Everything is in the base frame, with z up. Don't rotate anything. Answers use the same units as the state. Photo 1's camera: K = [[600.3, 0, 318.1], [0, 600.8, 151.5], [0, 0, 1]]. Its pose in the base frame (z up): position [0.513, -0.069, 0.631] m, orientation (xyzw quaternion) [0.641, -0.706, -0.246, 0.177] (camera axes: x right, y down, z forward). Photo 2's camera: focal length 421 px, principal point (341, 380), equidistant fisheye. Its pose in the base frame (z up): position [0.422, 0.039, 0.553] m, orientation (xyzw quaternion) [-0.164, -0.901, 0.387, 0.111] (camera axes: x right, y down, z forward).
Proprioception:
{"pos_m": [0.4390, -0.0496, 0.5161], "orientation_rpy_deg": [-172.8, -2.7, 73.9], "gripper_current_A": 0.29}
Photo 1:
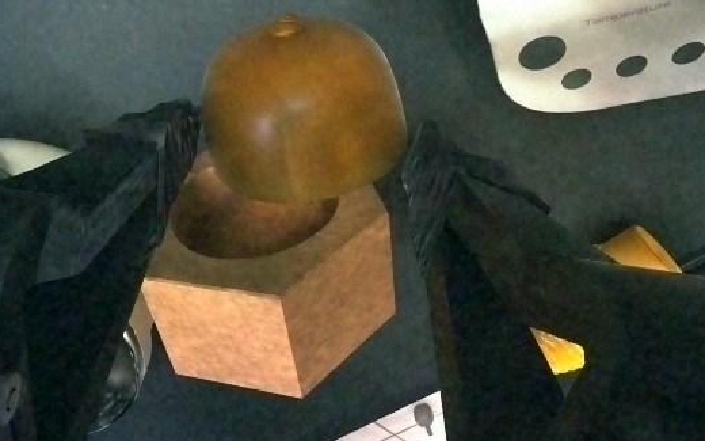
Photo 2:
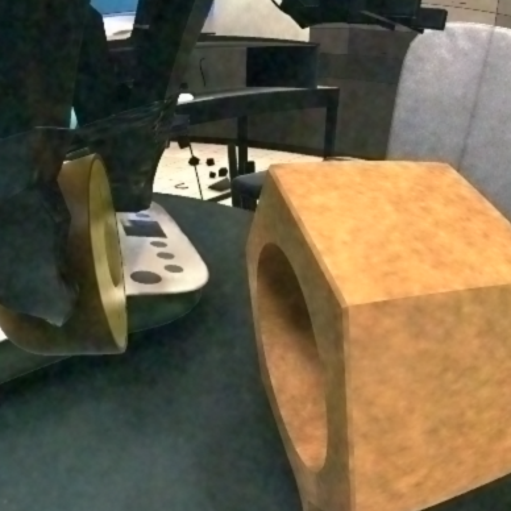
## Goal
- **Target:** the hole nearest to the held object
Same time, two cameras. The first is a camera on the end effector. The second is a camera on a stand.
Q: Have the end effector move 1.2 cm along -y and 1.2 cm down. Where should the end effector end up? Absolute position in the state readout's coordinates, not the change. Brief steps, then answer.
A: Now at [0.4390, -0.0496, 0.5161]
Move by [0.0000, -0.0120, -0.0120]
x: 0.4390 + 0.0000 = 0.4390
y: -0.0496 - 0.0120 = -0.0616
z: 0.5161 - 0.0120 = 0.5041
Answer: [0.4390, -0.0616, 0.5041]
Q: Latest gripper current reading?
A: 0.29 A
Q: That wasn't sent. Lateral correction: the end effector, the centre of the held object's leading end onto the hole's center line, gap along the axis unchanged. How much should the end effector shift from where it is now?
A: [0.0000, 0.0220, -0.0213]
